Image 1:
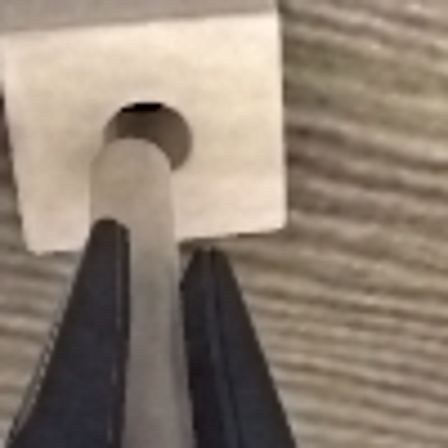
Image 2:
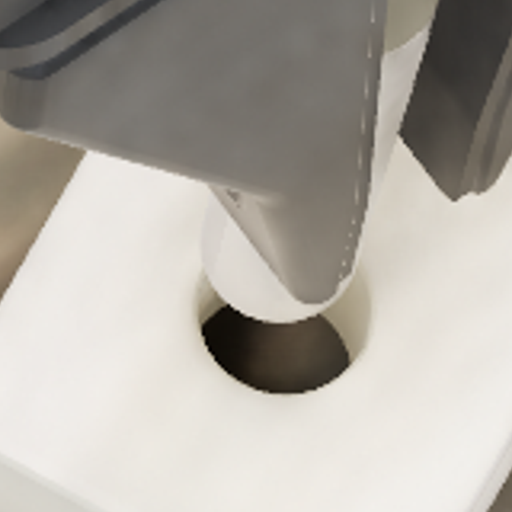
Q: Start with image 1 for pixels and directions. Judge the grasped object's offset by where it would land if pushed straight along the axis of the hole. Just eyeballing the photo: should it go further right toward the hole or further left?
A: It should go further right.

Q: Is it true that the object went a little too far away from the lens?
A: Yes

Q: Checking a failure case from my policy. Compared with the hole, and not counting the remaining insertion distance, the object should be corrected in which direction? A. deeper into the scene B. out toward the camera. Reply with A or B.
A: B
